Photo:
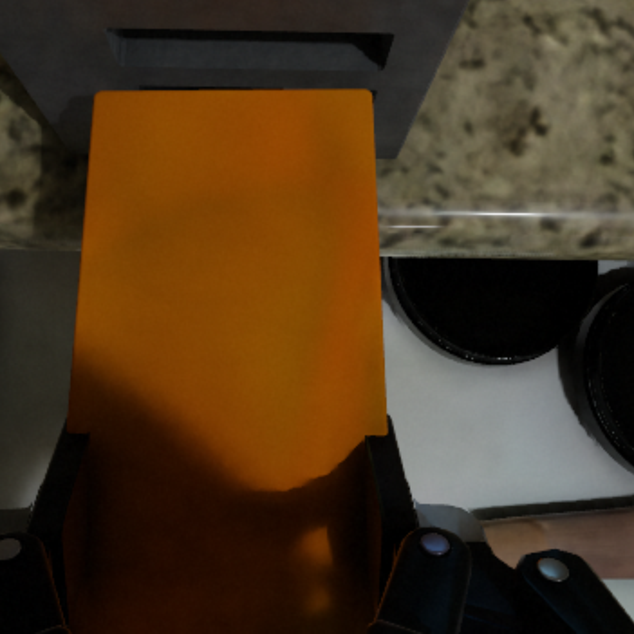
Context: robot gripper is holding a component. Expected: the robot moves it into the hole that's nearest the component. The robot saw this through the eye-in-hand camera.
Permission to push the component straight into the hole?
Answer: Not yet. Move the component 3 mm right and 7 mm to the near side. Then push it straight in.
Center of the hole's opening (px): (250, 50)
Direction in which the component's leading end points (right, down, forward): [-0.01, -0.96, 0.29]
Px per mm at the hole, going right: 4.1
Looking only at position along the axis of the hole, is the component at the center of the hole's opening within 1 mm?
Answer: No
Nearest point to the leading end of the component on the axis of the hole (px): (249, 91)
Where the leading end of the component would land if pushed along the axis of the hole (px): (236, 62)
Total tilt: 2 deg
